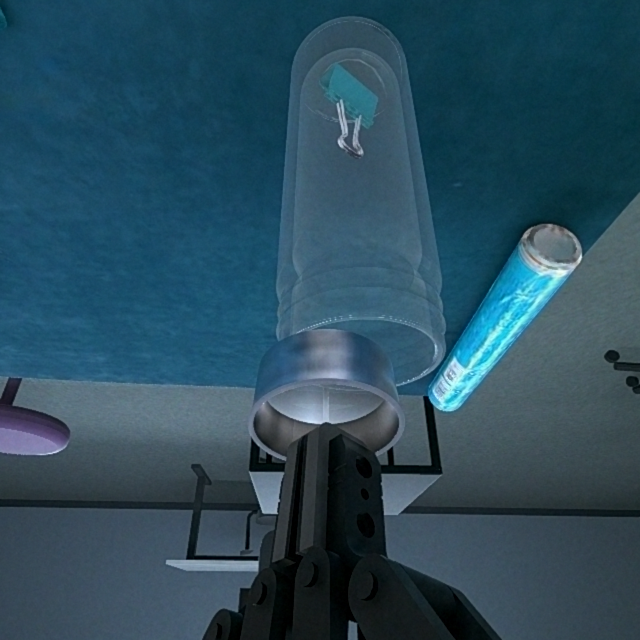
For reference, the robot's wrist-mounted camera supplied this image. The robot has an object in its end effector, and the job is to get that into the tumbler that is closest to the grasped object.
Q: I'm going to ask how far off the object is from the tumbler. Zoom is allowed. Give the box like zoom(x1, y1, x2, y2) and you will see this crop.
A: zoom(170, 160, 540, 530)
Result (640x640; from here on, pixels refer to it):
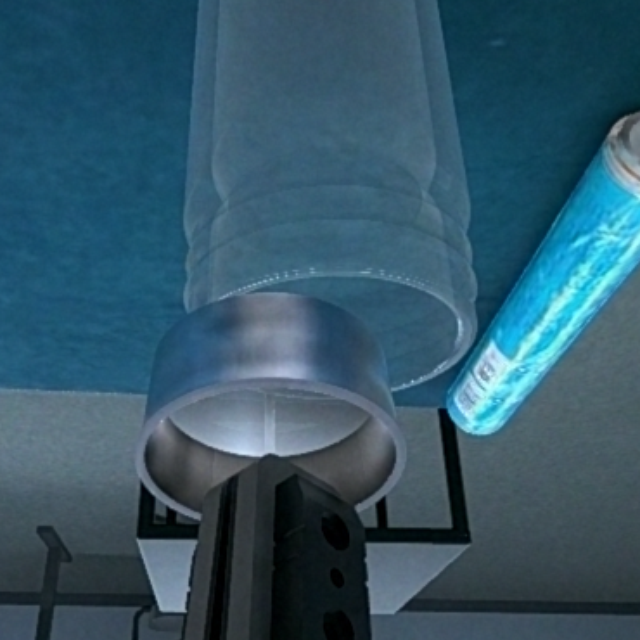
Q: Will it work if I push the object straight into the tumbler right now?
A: Not yet. Tilt the object's back end 13.3° farther from the camera, pivoting on its leading end. Shift the object 13.0 mm right and 4.0 mm farther from the camera. Then slide it straight in.
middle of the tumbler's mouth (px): (330,344)
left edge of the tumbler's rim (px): (203,346)
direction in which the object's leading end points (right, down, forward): [0.00, -0.70, 0.71]
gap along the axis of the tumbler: 8.2 mm
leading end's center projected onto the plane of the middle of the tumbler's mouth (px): (269,336)
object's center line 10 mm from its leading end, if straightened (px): (269,418)
